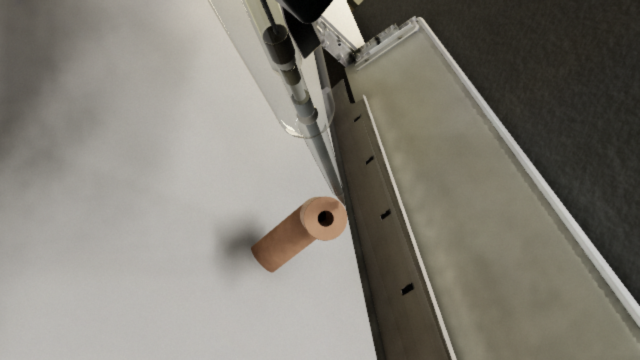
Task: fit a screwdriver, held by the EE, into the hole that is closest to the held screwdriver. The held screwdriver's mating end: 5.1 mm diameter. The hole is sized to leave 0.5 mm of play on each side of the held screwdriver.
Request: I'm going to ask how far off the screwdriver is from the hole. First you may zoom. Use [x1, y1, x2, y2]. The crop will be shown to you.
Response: [270, 150, 370, 250]
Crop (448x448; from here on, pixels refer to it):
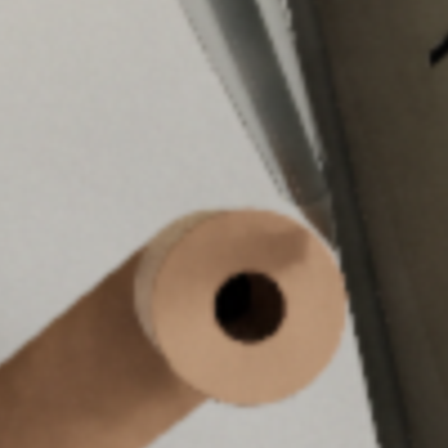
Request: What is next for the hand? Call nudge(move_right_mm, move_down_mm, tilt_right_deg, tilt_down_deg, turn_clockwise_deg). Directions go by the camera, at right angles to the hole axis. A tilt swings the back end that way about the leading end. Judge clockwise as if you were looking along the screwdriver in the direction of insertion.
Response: nudge(-6.4, 5.9, 15, 19, 0)
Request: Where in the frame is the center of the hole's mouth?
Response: (249, 307)
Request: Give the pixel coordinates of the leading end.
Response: (328, 238)
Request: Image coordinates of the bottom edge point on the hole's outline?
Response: (249, 343)
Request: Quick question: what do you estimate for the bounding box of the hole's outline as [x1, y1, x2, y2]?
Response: [214, 271, 285, 343]
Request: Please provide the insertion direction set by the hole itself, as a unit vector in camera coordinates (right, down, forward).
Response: [-0.09, 0.04, 1.00]
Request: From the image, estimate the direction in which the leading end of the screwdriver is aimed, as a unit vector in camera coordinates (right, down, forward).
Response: [0.18, 0.37, 0.91]
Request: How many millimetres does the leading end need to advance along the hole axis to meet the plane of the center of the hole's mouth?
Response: Can't tell exactly when looking along the axis: about 0 to 14 mm. A side view would settle it.
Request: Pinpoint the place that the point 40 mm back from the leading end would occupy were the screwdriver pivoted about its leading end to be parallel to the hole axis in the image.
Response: (417, 247)
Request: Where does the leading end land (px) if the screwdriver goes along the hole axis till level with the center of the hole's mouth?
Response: (324, 237)
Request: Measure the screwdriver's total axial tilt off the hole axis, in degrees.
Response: 25 deg
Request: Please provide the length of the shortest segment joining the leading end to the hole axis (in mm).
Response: 8.7 mm
